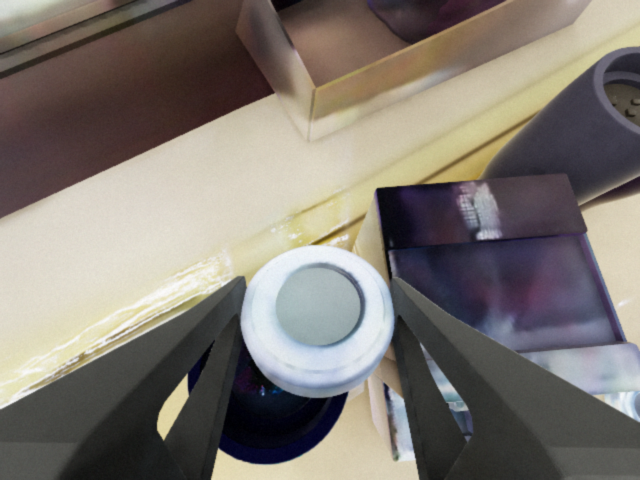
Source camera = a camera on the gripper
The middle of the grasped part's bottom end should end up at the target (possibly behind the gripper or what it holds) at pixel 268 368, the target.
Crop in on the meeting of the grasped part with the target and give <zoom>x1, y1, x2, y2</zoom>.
<zoom>90, 110, 460, 480</zoom>
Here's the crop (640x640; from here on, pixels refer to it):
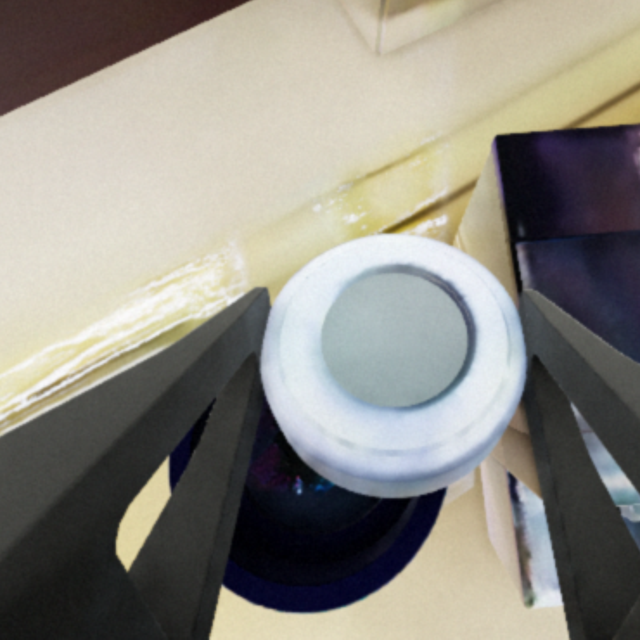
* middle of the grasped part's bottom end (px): (393, 361)
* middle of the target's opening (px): (309, 447)
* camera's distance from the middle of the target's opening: 14.3 cm
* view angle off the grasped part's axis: 25°
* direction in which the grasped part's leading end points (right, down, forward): [-0.01, 0.65, 0.76]
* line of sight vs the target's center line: 12°
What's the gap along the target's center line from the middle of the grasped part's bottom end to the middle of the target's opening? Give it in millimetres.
Can't tell exactly from nearly end-on: roughly 3 to 19 mm. A look from the side would settle it.
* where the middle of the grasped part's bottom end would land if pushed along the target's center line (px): (394, 362)
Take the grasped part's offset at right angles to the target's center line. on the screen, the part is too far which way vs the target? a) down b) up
b
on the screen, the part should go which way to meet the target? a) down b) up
a
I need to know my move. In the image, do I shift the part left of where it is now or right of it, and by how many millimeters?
Left of it, 22 mm
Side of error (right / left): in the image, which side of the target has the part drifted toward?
Right
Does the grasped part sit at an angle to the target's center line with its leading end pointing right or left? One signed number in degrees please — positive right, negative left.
-1
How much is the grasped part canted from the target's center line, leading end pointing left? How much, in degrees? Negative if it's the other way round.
+1
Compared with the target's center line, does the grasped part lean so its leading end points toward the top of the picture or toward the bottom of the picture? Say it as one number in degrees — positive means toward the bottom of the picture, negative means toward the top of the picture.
+23
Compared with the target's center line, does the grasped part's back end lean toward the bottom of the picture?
no
